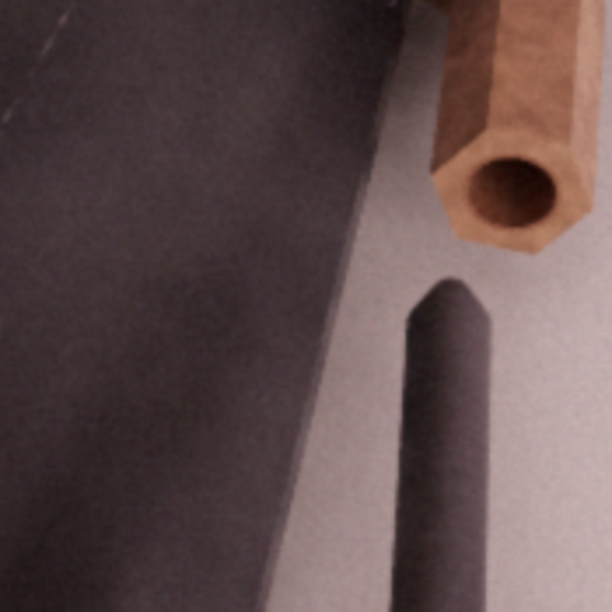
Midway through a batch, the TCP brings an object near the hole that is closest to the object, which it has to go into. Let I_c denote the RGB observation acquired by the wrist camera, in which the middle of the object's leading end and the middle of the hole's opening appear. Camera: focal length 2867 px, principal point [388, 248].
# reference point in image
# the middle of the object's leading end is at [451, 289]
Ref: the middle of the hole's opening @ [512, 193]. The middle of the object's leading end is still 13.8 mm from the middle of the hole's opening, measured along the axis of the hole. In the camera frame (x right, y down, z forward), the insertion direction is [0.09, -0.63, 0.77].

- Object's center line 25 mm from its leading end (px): [440, 546]
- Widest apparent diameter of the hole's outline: 89 px
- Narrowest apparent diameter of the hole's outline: 69 px
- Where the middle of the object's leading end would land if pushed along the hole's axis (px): [464, 169]

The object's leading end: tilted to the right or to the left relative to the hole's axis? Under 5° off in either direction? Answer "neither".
neither

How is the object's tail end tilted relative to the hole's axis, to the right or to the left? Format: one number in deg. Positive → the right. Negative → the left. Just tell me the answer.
3
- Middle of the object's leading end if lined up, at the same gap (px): [500, 313]
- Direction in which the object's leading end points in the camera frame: [0.04, -0.64, 0.76]

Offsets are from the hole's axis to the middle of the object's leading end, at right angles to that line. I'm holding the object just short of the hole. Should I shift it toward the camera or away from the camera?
I should shift it away from the camera.

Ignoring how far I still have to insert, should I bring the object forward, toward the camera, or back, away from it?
I should bring it back.
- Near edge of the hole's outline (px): [515, 158]
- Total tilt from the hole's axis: 3°
